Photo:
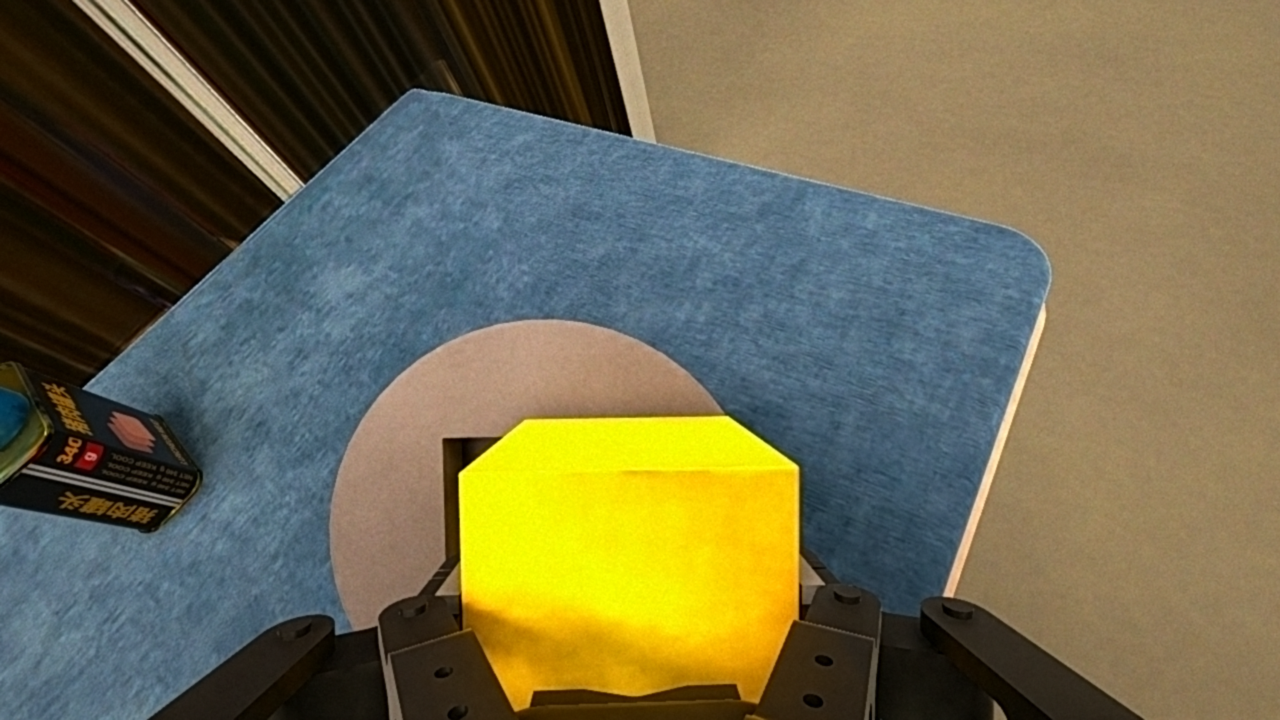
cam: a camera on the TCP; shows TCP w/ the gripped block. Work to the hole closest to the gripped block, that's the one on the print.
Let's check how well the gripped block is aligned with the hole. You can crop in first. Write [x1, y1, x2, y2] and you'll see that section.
[320, 60, 980, 720]
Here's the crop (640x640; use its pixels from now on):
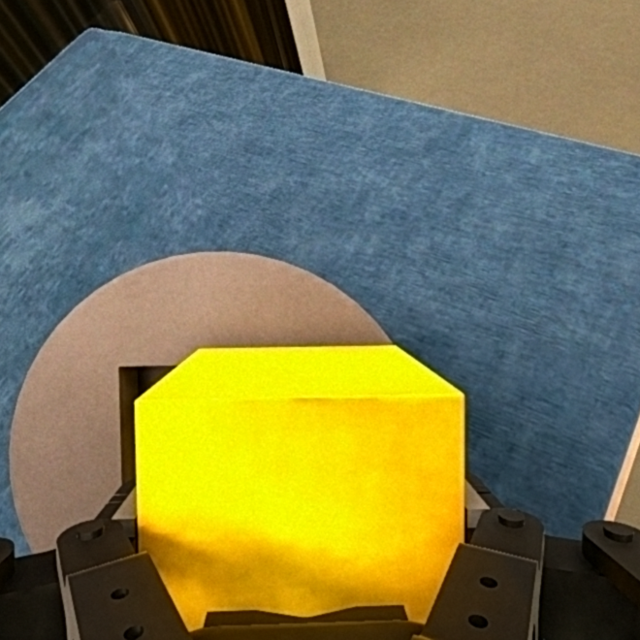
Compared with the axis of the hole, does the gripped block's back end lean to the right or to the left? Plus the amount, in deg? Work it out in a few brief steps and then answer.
Leading end at (299, 444)
50 mm back along its center line: (301, 514)
If it were straight, that would be at (296, 513)
The difference has a component of 5.8 px to the right
At about 3.98 px/mm, that's 5.8 / 3.98 = 1.5 mm
Its back end leans asin(1.5 / 50) = 2° that way, so its leading end points to the left
Final answer: 2° right
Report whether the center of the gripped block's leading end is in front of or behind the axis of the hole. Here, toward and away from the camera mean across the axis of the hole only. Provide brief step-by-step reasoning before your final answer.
Leading end at (299, 444), hole at (219, 462)
Gap along the axis ≈ 2.2 mm
Pushed straight in, it lands at (299, 442)
Its miss has a component of 39.7 px toward the viewer
Scale that way ≈ 2.77 px/mm
Offset = 39.7 / 2.77 = 14.3 mm
Final answer: in front
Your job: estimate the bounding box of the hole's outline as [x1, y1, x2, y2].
[118, 363, 318, 560]
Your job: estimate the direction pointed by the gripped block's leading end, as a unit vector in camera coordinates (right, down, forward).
[-0.03, -0.04, 1.00]
